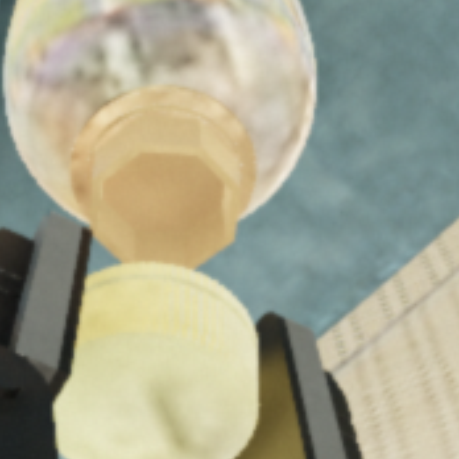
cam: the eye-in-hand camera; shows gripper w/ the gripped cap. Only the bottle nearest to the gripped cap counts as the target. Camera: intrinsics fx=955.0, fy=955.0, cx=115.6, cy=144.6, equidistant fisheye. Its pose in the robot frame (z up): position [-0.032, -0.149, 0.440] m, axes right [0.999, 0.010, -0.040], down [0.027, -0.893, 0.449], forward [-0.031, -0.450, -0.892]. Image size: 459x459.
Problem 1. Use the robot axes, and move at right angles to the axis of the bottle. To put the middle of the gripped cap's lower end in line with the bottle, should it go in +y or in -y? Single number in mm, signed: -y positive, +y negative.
-9
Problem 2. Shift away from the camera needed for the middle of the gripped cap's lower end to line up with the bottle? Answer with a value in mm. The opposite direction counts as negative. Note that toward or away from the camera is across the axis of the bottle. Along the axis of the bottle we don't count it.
-9
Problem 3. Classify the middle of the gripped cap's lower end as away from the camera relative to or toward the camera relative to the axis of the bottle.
away
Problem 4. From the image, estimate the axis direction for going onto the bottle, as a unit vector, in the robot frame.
[0.00, 0.00, -1.00]
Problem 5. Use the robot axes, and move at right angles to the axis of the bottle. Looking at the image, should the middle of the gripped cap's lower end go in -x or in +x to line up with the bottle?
+x
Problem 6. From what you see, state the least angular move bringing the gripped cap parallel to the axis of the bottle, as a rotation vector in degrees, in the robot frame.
[-1, 3, 0]
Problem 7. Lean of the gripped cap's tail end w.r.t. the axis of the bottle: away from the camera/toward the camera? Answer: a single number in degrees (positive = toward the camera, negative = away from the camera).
-1
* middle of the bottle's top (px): [164, 210]
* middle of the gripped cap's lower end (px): [150, 348]
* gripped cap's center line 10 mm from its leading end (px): [146, 395]
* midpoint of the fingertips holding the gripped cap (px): [151, 342]
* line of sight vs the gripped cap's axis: 40 degrees
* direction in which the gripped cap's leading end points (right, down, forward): [0.09, -0.46, 0.88]
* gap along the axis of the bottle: 23 mm
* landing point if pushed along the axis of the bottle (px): [152, 258]
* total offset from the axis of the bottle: 9 mm
